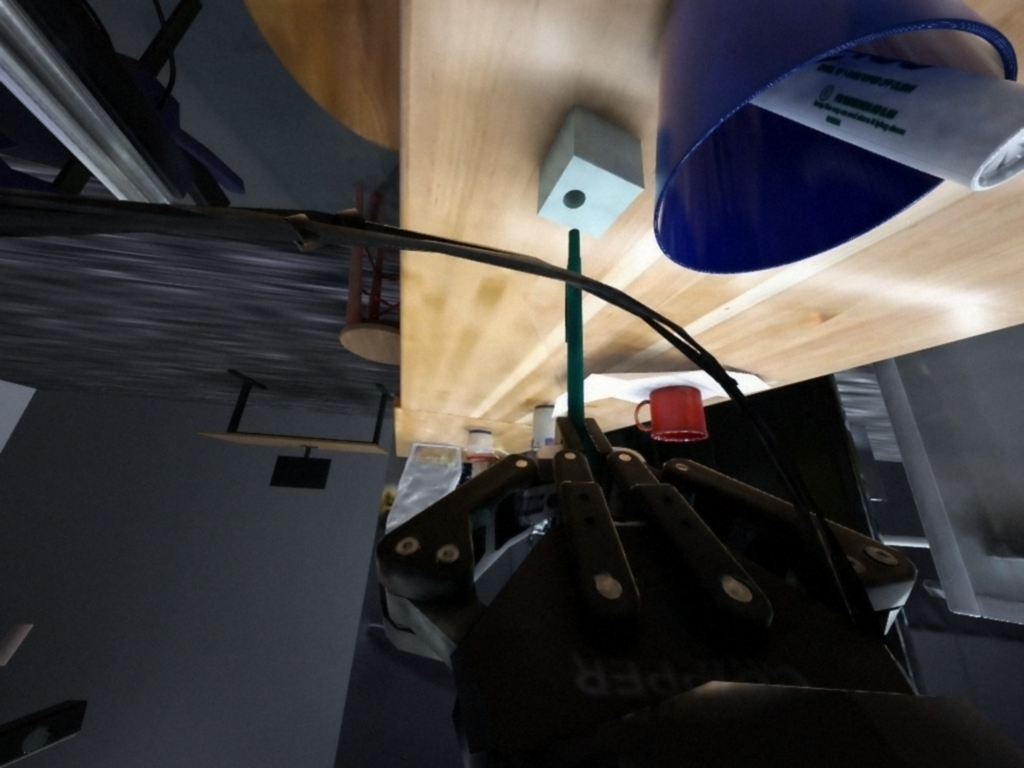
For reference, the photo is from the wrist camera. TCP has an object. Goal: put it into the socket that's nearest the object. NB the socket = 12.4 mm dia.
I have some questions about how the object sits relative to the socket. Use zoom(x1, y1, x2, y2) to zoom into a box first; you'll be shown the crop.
zoom(510, 180, 630, 300)
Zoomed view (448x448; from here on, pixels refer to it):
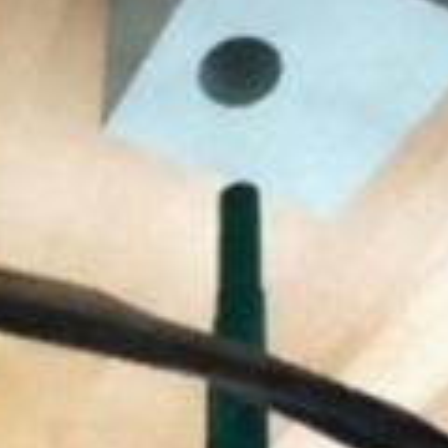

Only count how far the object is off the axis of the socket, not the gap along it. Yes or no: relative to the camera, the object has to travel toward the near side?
Yes

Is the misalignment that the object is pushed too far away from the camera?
Yes

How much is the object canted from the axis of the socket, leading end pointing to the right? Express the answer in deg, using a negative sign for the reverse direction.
-1

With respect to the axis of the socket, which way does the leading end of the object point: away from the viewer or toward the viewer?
toward

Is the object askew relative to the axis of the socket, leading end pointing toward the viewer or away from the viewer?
toward

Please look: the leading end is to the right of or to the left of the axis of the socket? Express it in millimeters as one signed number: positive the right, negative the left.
0.0
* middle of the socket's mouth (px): [239, 72]
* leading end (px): [239, 191]
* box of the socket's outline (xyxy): [197, 36, 282, 107]
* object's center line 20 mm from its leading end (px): [240, 321]
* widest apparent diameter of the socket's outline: 87 px
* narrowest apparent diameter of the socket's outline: 70 px
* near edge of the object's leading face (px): [239, 179]
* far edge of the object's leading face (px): [239, 204]
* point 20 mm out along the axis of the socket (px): [239, 180]
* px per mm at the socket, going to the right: 6.9
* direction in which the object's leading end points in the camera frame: [0.02, -0.99, 0.16]
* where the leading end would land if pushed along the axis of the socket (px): [239, 82]
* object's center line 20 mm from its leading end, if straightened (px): [238, 307]
